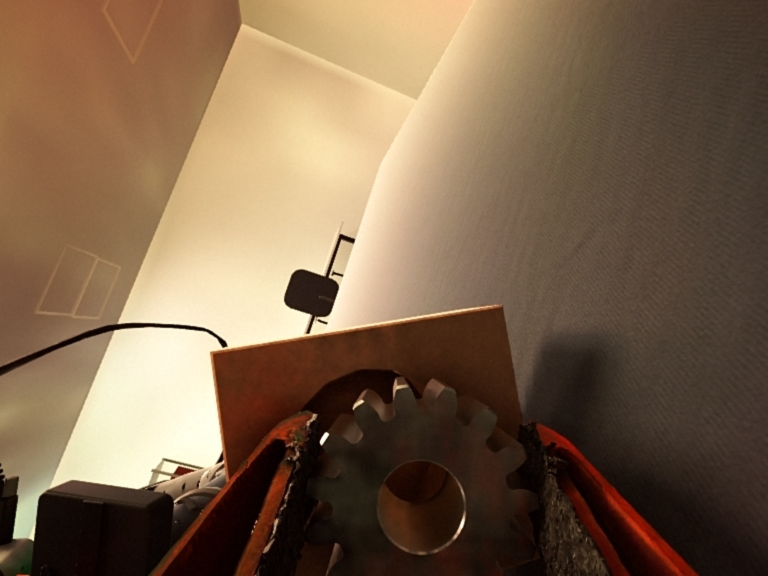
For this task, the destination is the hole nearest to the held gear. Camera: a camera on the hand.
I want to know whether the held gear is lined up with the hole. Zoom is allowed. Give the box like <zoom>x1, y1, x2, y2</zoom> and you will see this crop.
<zoom>170, 126, 620, 576</zoom>
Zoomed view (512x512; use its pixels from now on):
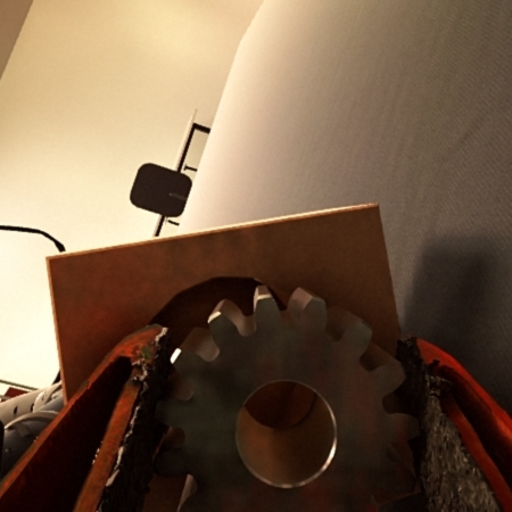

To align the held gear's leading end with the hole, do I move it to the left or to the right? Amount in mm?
Left, 8.2 mm

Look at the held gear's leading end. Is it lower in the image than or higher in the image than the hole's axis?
Lower

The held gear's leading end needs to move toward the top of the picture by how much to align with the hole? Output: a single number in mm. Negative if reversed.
1.0

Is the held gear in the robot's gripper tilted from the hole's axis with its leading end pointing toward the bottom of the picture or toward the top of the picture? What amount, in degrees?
Down, 2°

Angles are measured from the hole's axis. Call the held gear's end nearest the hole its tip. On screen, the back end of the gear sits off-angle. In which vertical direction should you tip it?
Down

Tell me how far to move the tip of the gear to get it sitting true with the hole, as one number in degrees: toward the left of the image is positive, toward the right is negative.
14°

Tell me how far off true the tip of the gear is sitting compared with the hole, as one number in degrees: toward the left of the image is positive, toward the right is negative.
-14°

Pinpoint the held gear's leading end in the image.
(277, 388)

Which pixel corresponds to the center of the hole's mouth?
(231, 375)

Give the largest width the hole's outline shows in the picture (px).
206 px

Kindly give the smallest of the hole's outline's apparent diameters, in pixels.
187 px

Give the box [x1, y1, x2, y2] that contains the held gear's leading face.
[176, 284, 379, 497]

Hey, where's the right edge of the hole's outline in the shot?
(323, 369)

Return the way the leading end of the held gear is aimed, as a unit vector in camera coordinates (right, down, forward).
[0.02, 0.14, 0.99]

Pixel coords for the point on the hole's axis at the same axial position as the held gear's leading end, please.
(238, 386)

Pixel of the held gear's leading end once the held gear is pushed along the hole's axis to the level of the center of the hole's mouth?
(267, 377)

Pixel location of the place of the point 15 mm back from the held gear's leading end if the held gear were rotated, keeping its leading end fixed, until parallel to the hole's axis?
(302, 414)
